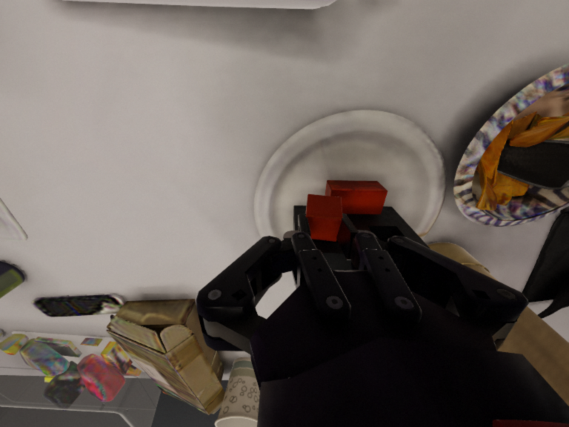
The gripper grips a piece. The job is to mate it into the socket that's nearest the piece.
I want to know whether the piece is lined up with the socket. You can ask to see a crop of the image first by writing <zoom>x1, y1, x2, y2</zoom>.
<zoom>270, 170, 370, 270</zoom>
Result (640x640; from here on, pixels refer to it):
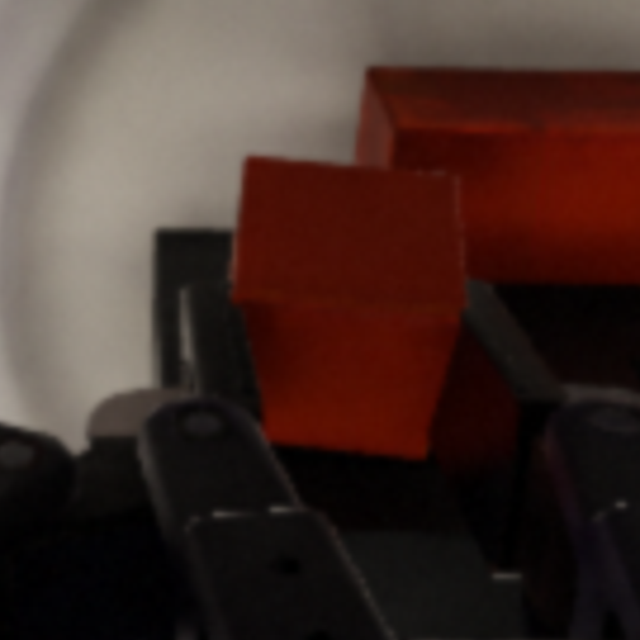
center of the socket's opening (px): (366, 407)
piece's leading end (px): (321, 373)
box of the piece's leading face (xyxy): [214, 293, 425, 462]
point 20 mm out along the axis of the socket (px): (381, 297)
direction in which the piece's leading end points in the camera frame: [0.00, 0.69, 0.72]
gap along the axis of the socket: 11.4 mm
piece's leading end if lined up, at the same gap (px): (374, 346)
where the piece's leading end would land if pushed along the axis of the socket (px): (314, 435)
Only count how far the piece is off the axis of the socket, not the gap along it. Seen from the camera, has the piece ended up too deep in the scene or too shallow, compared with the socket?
Too shallow
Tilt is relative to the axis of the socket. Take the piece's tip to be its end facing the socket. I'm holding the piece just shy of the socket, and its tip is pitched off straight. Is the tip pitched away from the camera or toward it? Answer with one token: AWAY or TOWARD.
AWAY
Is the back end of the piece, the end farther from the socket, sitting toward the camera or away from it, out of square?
Toward the camera
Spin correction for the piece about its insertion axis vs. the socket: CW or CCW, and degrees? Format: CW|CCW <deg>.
CCW 7
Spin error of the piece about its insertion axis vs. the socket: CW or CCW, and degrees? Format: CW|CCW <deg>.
CW 7
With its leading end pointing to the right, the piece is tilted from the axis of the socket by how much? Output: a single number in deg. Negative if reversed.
-4
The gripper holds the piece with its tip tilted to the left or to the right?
The tip is tilted to the left.
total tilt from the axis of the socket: 15°
